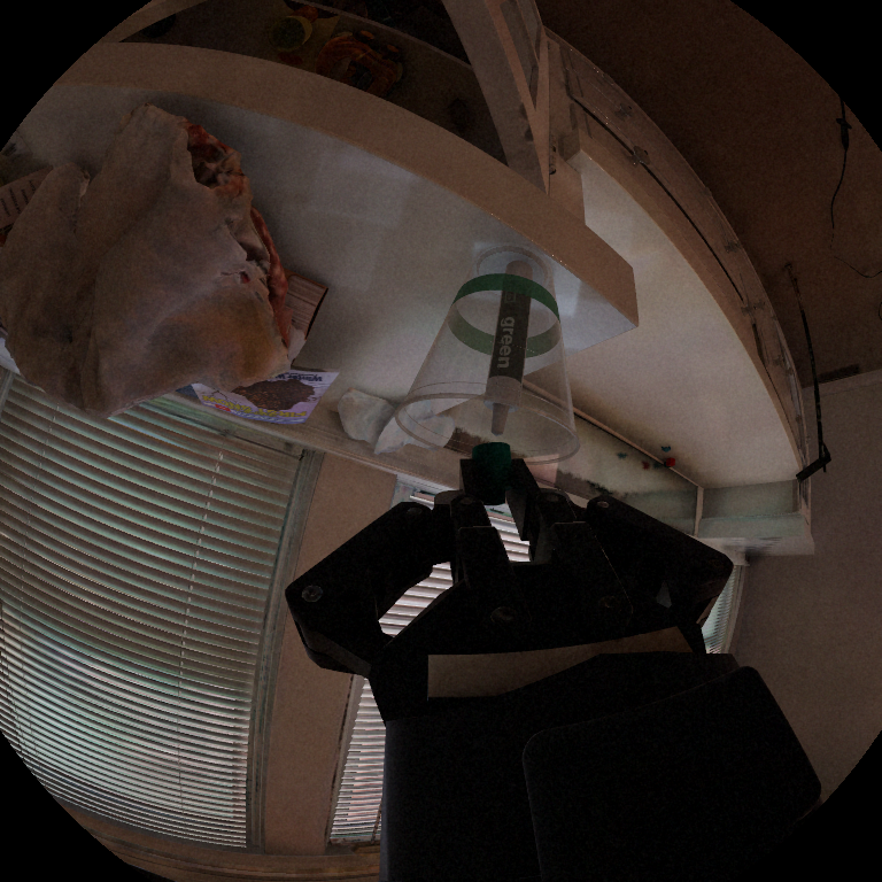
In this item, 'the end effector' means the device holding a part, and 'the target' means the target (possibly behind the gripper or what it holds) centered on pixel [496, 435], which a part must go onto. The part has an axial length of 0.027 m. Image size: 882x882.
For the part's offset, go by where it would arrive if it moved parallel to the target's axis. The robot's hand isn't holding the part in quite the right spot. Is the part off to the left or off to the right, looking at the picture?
It's off to the left.

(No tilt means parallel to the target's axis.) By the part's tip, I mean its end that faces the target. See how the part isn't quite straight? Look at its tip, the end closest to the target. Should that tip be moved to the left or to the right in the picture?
Right
